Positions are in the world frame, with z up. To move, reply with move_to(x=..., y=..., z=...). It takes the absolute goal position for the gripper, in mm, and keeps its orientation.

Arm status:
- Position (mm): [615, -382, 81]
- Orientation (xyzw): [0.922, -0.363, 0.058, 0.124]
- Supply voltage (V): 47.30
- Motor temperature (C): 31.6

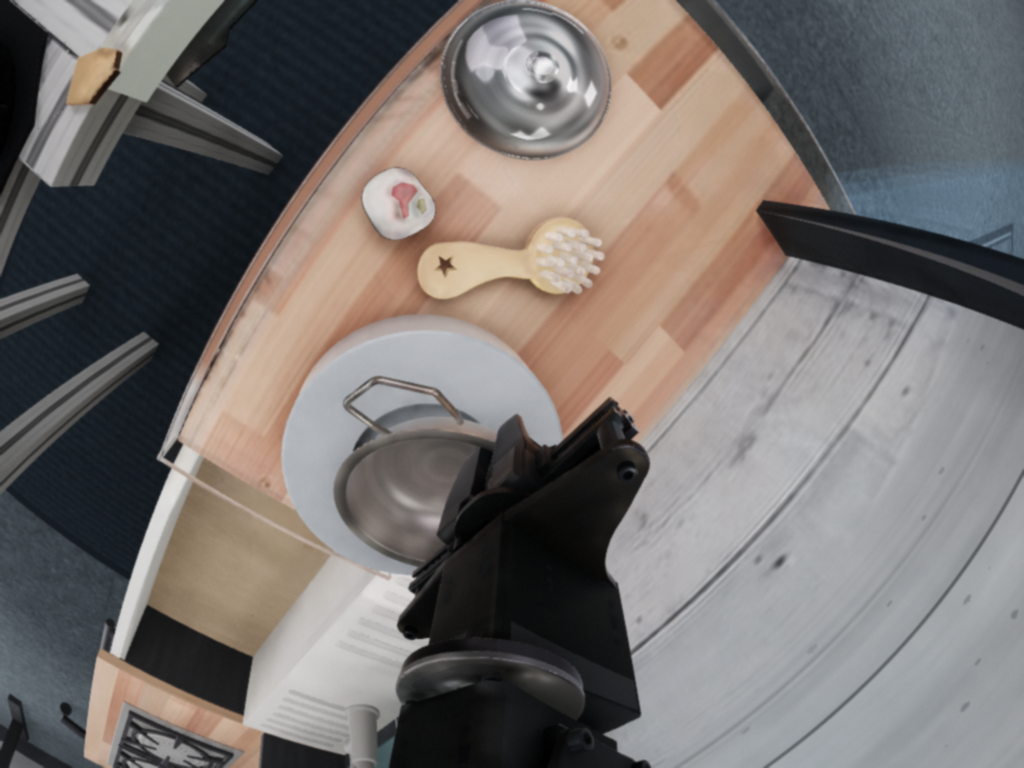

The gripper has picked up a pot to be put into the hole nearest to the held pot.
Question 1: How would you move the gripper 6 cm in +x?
move_to(x=675, y=-382, z=81)

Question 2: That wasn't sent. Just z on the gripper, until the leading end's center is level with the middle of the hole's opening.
move_to(x=615, y=-382, z=64)
